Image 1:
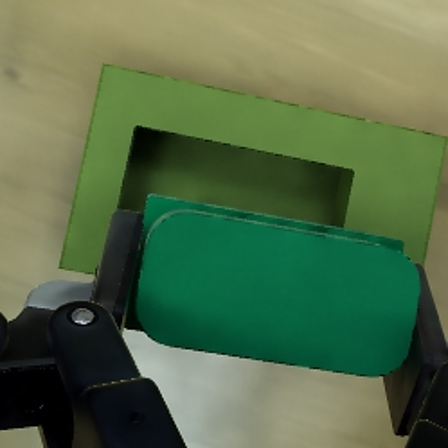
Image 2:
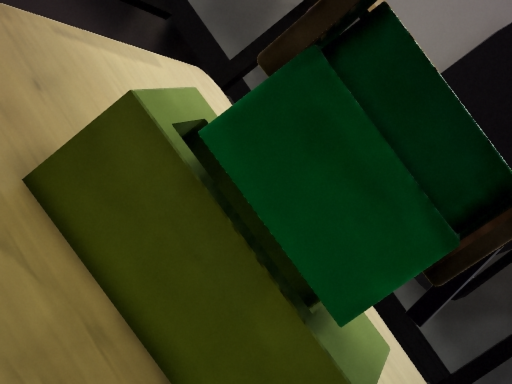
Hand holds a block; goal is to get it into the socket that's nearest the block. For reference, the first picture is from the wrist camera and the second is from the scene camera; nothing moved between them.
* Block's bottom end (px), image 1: x=248, y=267
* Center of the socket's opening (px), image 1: x=235, y=205
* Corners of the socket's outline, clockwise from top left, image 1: x=134, y=124, x=354, y=169, x=332, y=283, x=109, y=241
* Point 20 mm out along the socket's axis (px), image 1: x=241, y=209
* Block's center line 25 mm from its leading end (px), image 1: x=260, y=277
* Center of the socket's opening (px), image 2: x=256, y=211
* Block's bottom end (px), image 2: x=278, y=222
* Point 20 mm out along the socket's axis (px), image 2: x=310, y=170
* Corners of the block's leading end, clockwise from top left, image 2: x=196, y=132, x=222, y=127, x=352, y=304, x=340, y=328
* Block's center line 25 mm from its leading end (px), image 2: x=352, y=168
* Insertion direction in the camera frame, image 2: [-0.77, 0.59, 0.25]
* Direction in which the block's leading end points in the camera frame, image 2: [-0.78, 0.58, 0.21]
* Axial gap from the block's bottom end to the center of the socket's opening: 7 mm
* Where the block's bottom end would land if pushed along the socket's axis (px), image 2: x=257, y=238
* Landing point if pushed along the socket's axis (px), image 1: x=245, y=263
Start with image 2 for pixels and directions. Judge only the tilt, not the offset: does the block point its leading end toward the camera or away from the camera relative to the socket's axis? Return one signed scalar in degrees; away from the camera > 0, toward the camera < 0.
-2
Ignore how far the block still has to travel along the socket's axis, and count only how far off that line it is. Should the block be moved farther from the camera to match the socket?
Yes
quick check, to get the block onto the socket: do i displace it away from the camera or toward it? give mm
away from the camera, 16 mm
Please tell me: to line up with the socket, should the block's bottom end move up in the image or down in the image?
Up
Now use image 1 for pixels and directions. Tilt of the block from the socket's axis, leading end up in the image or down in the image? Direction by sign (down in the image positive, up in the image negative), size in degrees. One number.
2
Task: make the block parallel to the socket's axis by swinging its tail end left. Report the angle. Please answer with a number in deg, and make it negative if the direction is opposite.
1
